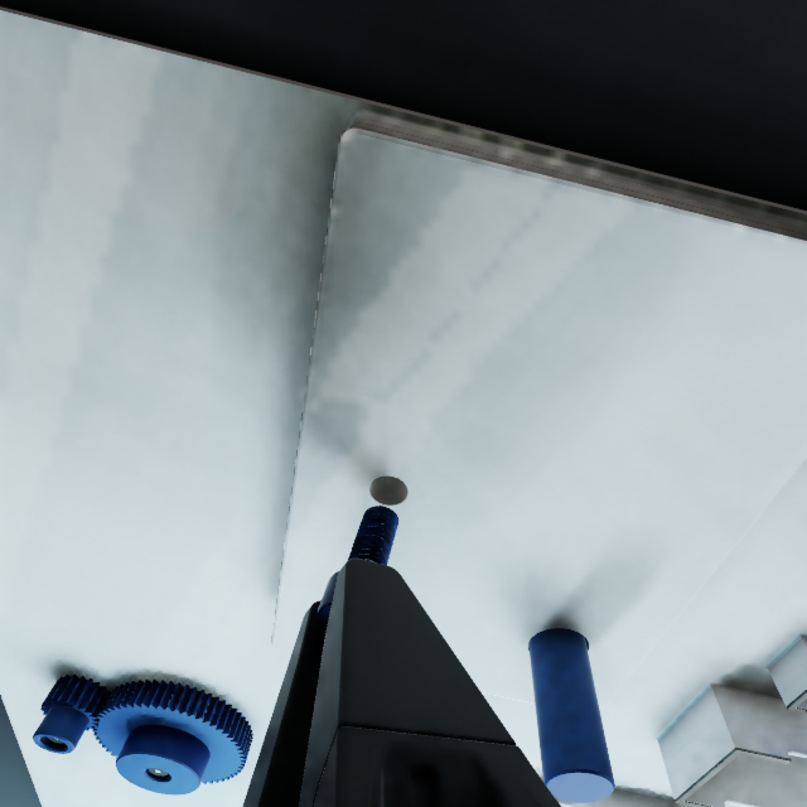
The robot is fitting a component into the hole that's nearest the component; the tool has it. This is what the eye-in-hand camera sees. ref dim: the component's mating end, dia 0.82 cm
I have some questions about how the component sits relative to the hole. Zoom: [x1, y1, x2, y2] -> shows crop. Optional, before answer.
[320, 450, 450, 580]
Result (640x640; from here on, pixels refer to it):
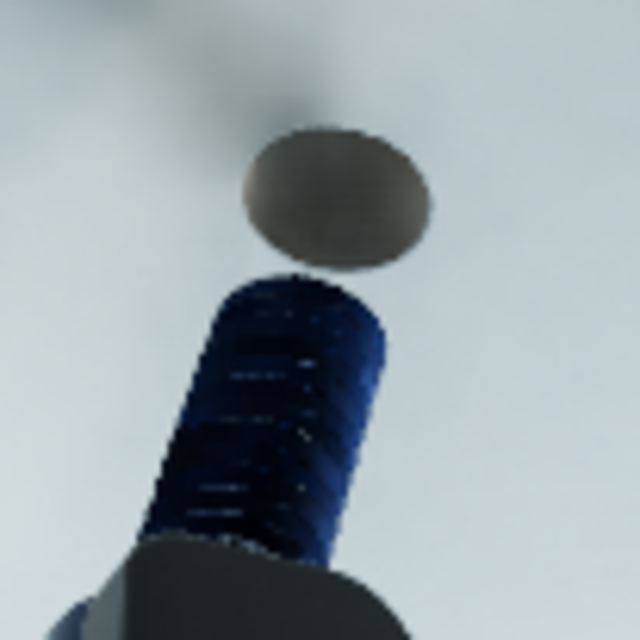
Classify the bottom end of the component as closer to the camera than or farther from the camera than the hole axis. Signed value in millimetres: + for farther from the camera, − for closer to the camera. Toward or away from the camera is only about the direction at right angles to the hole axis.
2.3
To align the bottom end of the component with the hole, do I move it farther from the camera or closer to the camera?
closer
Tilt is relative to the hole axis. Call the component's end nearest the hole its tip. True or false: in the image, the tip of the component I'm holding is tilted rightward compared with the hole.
True
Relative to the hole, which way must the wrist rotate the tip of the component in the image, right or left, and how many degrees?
Left, 6 degrees
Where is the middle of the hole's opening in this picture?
[336, 201]
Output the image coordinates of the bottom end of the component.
[301, 335]
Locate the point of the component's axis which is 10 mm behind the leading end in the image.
[250, 496]
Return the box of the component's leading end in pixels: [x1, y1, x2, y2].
[215, 269, 387, 399]
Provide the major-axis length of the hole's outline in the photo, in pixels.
187
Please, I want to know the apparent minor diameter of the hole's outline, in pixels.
139
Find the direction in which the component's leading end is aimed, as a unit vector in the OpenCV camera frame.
[0.19, -0.52, 0.83]
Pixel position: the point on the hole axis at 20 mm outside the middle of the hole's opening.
[282, 523]
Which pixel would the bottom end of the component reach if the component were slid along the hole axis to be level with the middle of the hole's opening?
[318, 234]
